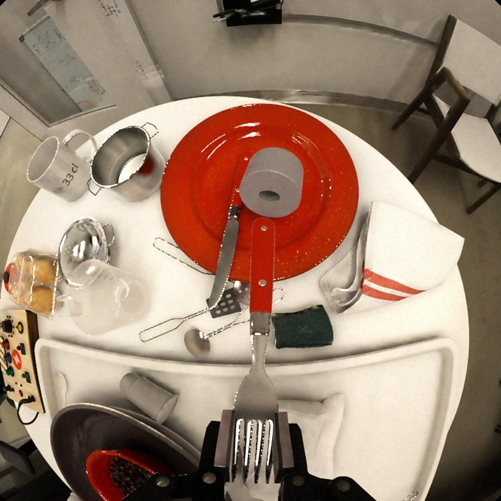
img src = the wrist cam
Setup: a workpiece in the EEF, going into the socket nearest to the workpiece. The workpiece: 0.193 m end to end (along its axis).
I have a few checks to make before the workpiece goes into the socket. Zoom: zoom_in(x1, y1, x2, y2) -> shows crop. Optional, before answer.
zoom_in(210, 170, 330, 290)
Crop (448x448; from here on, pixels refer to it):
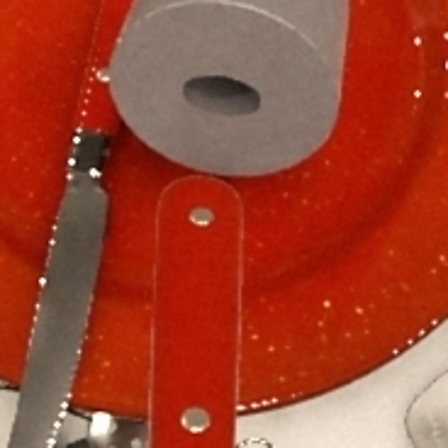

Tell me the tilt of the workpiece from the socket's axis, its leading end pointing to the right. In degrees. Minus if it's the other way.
-8

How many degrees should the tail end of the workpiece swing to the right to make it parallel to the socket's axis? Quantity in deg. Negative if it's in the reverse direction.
-8

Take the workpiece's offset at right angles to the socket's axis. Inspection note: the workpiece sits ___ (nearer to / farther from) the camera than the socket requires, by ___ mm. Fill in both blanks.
Nearer to, 4.5 mm

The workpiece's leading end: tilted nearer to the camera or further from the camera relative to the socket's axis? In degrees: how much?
7° further

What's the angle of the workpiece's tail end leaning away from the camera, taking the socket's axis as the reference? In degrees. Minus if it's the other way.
-7
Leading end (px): (200, 182)
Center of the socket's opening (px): (221, 96)
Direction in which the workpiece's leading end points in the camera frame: [0.06, -0.76, 0.65]
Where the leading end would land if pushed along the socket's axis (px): (225, 83)
